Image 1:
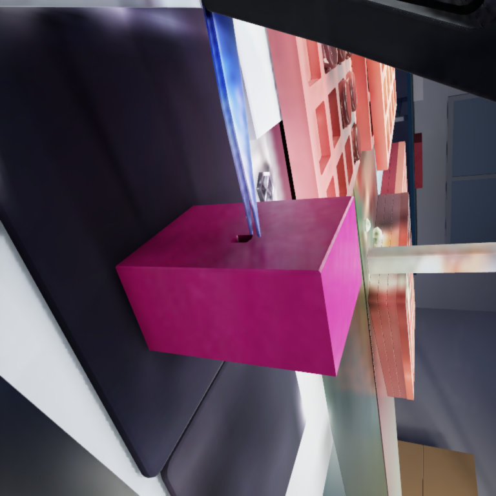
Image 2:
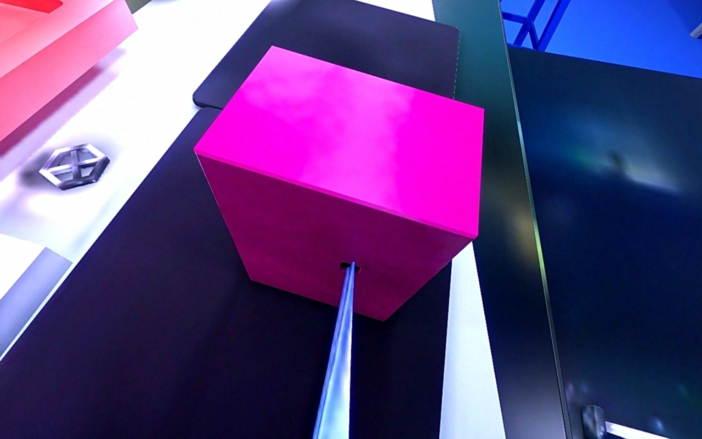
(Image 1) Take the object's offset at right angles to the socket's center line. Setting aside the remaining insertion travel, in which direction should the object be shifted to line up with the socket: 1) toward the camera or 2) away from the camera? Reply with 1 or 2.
2

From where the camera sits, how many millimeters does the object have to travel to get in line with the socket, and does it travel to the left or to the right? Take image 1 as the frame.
5.0 mm, to the left

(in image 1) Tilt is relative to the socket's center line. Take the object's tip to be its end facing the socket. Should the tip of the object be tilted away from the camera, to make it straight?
No

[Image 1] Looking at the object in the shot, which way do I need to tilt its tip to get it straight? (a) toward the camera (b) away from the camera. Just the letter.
a

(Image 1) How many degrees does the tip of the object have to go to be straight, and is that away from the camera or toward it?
10.7°, toward the camera

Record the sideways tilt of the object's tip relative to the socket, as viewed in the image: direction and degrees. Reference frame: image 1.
Left, 2.6°

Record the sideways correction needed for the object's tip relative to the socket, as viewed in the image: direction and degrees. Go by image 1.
Right, 2.6°

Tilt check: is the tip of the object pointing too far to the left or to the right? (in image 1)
left
